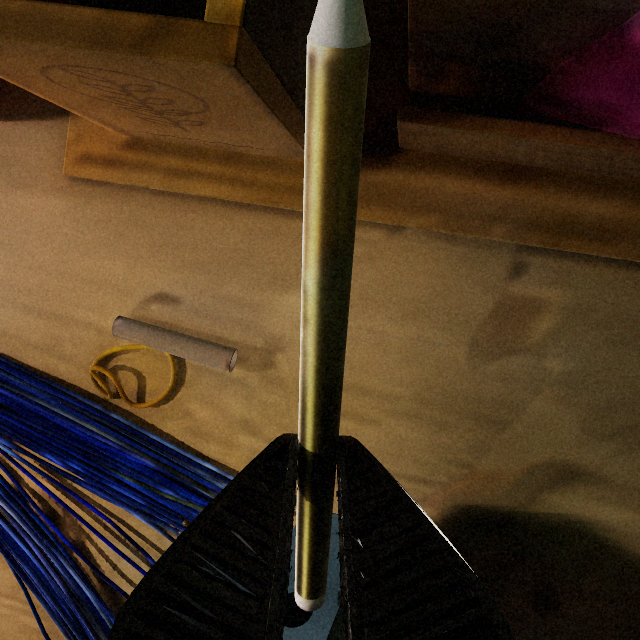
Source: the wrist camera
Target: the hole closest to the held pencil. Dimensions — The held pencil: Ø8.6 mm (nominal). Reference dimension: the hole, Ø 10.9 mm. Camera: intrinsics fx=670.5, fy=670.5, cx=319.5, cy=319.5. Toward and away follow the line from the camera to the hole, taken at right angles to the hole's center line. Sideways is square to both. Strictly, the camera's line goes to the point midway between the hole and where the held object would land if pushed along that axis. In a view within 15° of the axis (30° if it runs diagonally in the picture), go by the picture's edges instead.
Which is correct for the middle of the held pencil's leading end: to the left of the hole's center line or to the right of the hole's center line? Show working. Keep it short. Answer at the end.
Leading end at [310, 597], hole at [295, 609]
Gap along the axis ≈ 4.9 mm
Pushed straight in, it lands at [313, 607]
Its miss has a component of 18.2 px to the right
Scale that way ≈ 3.62 px/mm
Offset = 18.2 / 3.62 = 5.0 mm
Answer: Right
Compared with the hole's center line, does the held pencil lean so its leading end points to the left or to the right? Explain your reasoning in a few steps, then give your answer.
Leading end at [310, 597]
50 mm back along its center line: [315, 487]
If it were straight, that would be at [263, 480]
The difference has a component of 45.0 px to the right
At about 4.37 px/mm, that's 45.0 / 4.37 = 10.3 mm
Its tail end leans asin(10.3 / 50) = 12° that way, so its leading end points to the left
Answer: Left
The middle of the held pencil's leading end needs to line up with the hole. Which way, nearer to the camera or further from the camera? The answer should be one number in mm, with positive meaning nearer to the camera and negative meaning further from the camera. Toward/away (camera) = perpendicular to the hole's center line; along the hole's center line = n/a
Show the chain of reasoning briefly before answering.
Leading end at [310, 597], hole at [295, 609]
Gap along the axis ≈ 4.9 mm
Pushed straight in, it lands at [313, 607]
Its miss has a component of 6.8 px nearer to the camera
Scale that way ≈ 3.19 px/mm
Offset = 6.8 / 3.19 = 2.1 mm
Answer: -2.1
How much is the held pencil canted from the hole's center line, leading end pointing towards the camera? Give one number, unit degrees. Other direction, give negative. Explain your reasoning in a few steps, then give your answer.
Leading end at [310, 597]
50 mm back along its center line: [315, 487]
If it were straight, that would be at [263, 480]
The difference has a component of 23.3 px nearer to the camera
At about 3.28 px/mm, that's 23.3 / 3.28 = 7.1 mm
Its tail end leans asin(7.1 / 50) = 8° that way, so its leading end points further from the camera
Answer: -8
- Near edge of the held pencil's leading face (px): [315, 612]
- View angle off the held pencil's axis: 28°
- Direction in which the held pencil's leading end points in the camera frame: [-0.04, 0.77, 0.64]
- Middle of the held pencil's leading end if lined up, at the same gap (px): [290, 599]
